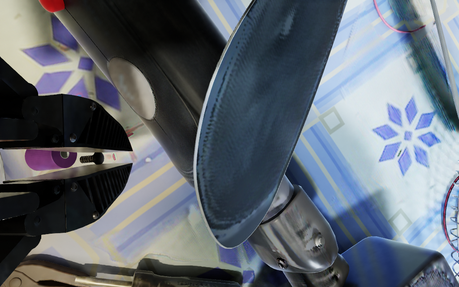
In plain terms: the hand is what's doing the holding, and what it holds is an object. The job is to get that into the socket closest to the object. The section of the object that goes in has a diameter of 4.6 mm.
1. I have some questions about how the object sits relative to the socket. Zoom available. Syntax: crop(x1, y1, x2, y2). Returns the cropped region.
crop(30, 100, 130, 200)
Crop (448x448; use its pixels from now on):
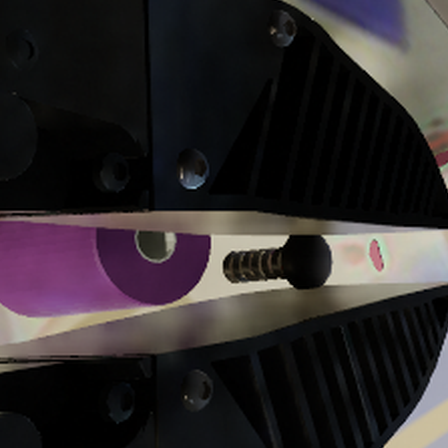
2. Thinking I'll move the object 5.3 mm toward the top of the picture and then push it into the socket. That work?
Not yet. Swing the object's rear end 4° nearer to the camera, pivoting on its leading end. Then make that move, and slide it straight in.
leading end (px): (223, 268)
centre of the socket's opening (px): (155, 239)
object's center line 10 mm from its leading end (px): (282, 262)
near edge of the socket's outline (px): (137, 241)
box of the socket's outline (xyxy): [136, 218, 174, 260]
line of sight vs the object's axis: 47°
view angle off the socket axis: 41°
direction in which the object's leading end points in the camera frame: [-0.96, 0.09, 0.28]
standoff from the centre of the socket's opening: 12.3 mm
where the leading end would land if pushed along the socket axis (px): (158, 276)
